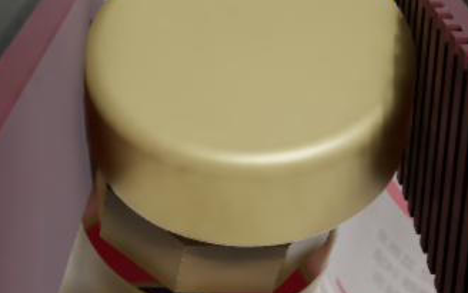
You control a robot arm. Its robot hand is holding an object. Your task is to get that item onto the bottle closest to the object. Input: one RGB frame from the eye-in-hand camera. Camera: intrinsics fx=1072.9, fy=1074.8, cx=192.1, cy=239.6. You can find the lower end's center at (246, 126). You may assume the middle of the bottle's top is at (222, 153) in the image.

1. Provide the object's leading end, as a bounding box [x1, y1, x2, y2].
[90, 23, 403, 249]
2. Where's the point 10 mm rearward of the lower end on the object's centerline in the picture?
(248, 54)
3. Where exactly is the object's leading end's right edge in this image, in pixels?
(404, 147)
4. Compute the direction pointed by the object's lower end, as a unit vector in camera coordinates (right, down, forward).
[0.02, 0.63, 0.78]
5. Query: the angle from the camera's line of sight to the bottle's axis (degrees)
45
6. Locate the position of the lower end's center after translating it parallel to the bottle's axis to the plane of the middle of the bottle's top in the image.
(238, 156)
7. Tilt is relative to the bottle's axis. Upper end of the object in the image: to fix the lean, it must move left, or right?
right
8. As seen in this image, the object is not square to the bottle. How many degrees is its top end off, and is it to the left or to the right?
10 degrees, to the left
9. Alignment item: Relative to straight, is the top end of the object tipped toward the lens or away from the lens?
The top end is tipped 2° toward the lens.
